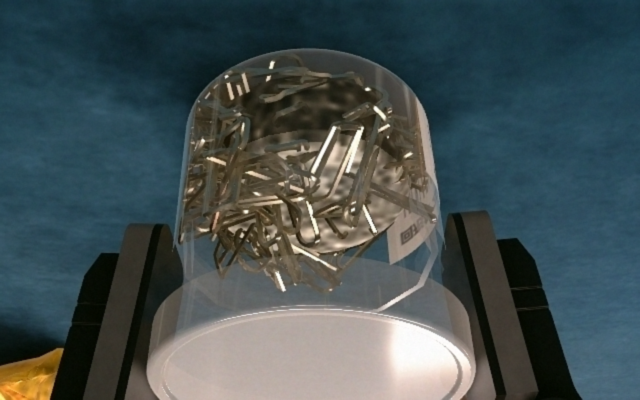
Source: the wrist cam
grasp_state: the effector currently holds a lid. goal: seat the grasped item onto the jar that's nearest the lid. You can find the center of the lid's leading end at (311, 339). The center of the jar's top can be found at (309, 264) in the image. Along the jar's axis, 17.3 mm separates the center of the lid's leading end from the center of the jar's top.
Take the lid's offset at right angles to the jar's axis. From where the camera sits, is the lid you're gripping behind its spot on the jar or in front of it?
In front
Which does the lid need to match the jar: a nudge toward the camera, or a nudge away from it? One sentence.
It needs a nudge away from the camera.
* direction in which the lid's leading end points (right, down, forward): [-0.01, -0.80, 0.60]
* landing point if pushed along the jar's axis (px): (309, 258)
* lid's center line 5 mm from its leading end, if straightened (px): (312, 365)
